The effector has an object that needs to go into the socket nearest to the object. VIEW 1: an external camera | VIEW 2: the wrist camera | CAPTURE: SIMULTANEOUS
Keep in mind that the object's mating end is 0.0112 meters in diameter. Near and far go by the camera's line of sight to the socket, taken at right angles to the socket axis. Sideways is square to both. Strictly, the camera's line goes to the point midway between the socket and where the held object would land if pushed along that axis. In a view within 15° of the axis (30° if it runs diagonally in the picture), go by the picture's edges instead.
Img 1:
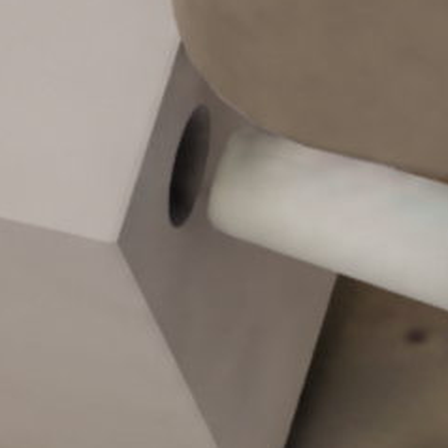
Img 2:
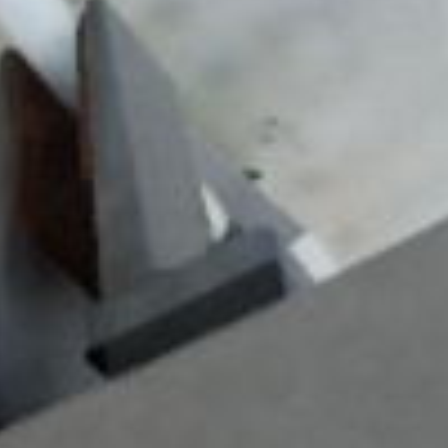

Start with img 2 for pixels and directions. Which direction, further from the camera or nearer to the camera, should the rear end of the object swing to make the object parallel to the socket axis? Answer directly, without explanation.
Nearer
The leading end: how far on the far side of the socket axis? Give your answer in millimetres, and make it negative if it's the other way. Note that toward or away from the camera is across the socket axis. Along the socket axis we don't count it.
1.5
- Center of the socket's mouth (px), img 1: (189, 165)
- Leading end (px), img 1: (220, 175)
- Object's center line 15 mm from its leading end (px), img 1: (371, 222)
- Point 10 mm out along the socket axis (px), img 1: (290, 188)
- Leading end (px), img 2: (210, 234)
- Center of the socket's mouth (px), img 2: (220, 243)
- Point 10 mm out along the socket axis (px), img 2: (195, 215)
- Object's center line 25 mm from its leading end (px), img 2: (143, 152)
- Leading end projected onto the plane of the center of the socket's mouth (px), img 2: (216, 241)
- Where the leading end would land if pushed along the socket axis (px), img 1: (193, 169)
